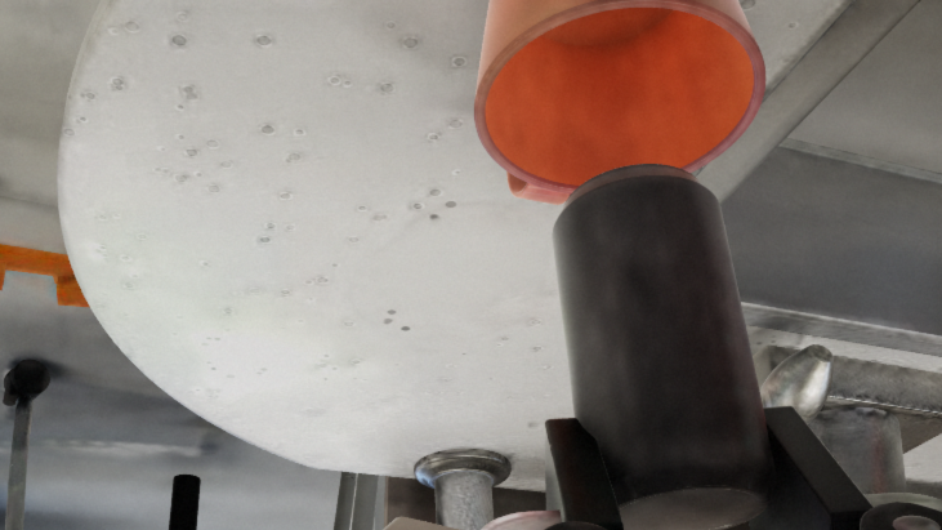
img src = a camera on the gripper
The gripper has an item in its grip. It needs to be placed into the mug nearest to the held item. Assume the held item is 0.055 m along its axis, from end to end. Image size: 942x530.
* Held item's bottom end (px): [632, 206]
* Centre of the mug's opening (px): [618, 109]
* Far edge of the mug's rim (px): [628, 188]
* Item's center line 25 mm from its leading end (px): [654, 336]
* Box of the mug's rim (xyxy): [485, 8, 754, 190]
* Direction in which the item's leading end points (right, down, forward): [-0.06, -0.90, 0.44]
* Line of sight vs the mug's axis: 50°
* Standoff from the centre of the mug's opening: 0.0352 m
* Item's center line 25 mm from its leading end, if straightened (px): [649, 335]
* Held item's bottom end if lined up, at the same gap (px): [637, 259]
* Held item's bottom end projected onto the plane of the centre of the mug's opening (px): [611, 50]
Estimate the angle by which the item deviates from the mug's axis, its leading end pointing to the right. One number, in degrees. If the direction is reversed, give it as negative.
-2
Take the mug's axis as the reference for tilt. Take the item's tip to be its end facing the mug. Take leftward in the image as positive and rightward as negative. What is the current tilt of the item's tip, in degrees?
2°
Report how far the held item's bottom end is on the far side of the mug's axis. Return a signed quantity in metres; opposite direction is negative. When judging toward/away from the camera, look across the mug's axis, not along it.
-0.0169
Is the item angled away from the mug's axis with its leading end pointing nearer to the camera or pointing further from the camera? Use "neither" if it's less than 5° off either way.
neither
